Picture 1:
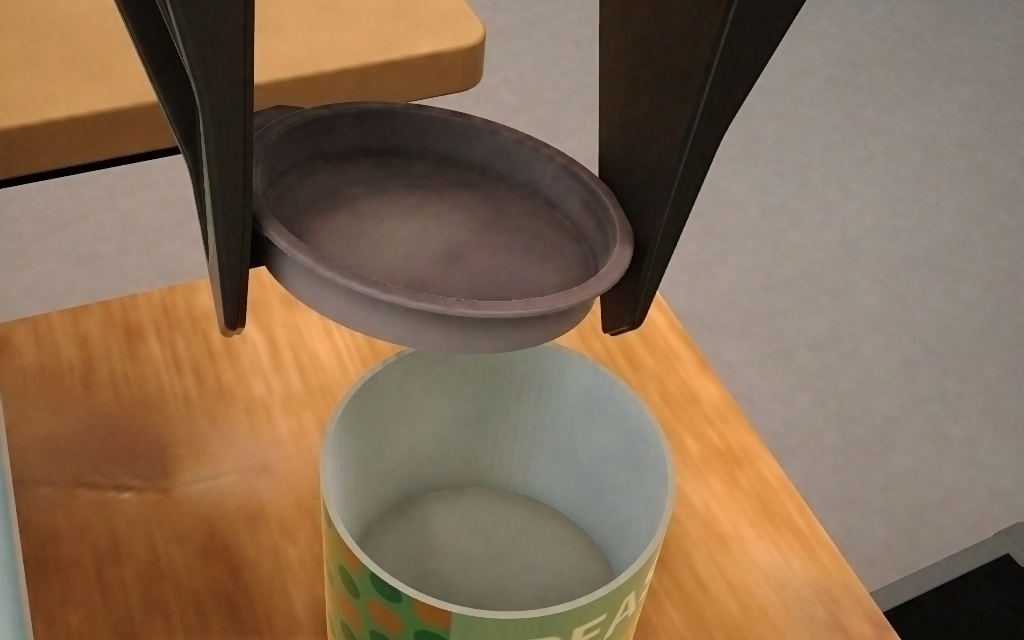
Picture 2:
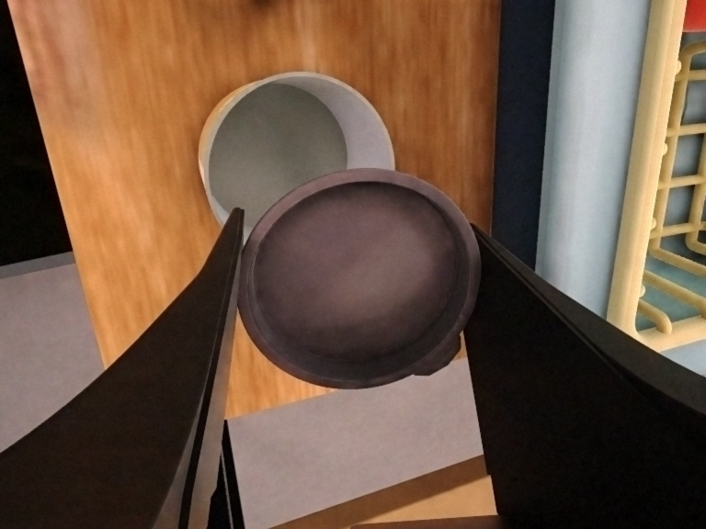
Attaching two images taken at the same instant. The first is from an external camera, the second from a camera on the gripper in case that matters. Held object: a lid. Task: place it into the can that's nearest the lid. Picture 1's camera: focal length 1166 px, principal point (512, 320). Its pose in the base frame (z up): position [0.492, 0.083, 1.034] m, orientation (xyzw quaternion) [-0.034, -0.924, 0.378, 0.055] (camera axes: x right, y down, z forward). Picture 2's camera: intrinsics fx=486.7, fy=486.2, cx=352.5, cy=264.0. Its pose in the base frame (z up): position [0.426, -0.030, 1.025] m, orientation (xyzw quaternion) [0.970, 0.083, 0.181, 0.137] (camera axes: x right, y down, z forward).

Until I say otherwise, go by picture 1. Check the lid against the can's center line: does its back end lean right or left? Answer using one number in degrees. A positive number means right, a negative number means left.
8.2

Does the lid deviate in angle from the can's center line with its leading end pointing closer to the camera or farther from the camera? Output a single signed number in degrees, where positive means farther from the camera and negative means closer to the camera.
-10.6

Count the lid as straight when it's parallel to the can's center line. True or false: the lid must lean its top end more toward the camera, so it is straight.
True

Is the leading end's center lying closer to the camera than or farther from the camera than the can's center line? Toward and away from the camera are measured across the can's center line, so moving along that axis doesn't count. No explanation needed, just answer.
Farther

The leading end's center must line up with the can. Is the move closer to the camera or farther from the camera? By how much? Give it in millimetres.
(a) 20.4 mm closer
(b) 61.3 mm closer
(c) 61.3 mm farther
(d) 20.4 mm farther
a

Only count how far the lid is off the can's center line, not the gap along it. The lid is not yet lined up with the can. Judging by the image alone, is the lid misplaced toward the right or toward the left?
Toward the left
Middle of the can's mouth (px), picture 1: (498, 461)
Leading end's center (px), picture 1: (429, 246)
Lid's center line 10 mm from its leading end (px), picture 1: (440, 196)
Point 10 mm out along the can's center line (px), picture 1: (502, 425)
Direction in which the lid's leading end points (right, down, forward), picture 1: [-0.22, 0.80, 0.56]
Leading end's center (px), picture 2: (357, 273)
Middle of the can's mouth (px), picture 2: (305, 175)
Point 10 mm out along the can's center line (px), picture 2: (313, 180)
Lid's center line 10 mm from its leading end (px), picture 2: (362, 290)
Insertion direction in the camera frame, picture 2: [-0.33, -0.30, 0.90]
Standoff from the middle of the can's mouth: 31.6 mm
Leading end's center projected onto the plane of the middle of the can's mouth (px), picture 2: (326, 245)
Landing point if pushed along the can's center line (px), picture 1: (425, 371)
